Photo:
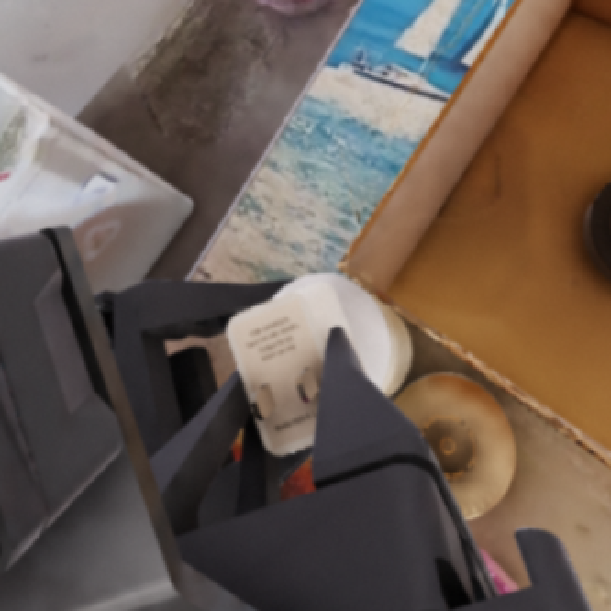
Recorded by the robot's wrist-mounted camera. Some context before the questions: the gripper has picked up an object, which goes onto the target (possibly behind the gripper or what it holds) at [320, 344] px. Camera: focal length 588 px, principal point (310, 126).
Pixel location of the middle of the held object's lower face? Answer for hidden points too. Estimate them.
(317, 344)
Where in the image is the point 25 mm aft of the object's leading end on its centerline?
(303, 357)
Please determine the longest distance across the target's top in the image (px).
148
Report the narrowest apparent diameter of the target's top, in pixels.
135
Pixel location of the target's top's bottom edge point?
(320, 422)
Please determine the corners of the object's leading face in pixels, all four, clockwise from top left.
(265, 304), (330, 277), (373, 387), (304, 413)
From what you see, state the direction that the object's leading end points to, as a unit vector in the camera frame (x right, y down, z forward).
[0.20, 0.19, 0.96]
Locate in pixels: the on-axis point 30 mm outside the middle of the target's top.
(298, 341)
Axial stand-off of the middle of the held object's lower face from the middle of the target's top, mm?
Unclear from nearly end-on: probably 0 to 8 mm. A look from the side would settle it.
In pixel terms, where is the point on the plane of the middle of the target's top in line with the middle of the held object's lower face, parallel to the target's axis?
(320, 344)
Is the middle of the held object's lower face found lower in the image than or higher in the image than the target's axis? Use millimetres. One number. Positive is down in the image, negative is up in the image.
0
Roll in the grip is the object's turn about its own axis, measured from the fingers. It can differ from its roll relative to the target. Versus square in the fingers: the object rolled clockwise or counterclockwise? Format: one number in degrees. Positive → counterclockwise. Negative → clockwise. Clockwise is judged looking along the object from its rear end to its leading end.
2
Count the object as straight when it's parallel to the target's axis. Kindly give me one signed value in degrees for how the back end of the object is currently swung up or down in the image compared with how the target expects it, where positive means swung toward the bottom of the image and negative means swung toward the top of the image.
+10°
